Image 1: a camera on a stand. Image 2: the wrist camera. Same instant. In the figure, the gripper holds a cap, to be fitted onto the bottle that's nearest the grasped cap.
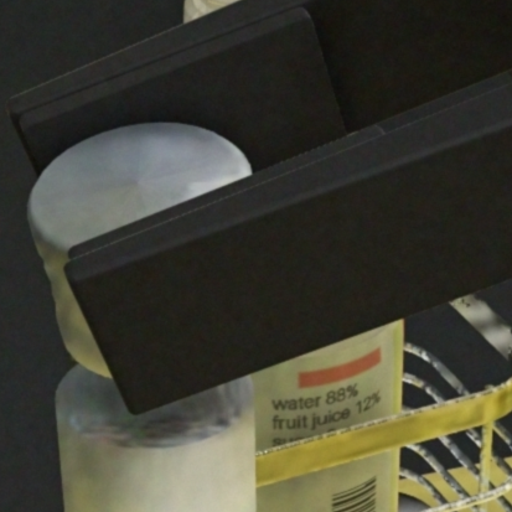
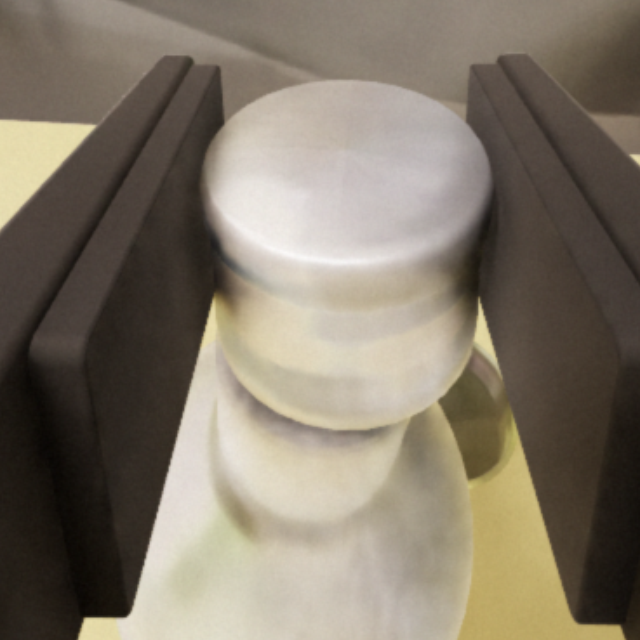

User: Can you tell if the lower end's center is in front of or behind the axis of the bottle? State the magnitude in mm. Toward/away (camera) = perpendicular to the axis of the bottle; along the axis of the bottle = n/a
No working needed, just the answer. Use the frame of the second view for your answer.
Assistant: In front, 2.5 mm

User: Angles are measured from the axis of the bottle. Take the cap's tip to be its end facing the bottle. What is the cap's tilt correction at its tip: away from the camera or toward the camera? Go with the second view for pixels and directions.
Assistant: The tip needs 8.7° away from the camera.

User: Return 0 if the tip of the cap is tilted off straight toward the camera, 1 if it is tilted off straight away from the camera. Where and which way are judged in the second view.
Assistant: 0

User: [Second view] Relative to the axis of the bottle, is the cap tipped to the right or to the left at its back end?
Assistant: Left

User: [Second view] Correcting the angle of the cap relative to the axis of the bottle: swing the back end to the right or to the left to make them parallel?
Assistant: Right

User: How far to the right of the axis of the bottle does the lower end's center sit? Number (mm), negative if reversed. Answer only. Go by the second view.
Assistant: 2.2

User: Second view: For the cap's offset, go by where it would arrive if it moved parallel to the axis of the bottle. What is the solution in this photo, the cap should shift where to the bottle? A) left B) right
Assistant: A
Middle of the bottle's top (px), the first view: (155, 393)
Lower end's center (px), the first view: (169, 316)
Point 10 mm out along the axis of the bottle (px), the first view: (152, 331)
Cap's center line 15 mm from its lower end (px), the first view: (148, 228)
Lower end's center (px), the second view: (345, 308)
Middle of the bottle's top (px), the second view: (322, 333)
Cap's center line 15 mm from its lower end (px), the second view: (345, 207)
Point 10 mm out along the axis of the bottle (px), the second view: (329, 289)
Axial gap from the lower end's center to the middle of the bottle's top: 11.0 mm
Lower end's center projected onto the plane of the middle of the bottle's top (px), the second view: (336, 356)
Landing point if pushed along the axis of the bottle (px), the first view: (172, 383)

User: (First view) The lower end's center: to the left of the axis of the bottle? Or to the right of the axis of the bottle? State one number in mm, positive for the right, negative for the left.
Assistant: 2.4

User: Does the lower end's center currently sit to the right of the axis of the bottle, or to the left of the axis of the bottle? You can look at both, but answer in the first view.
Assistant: Right
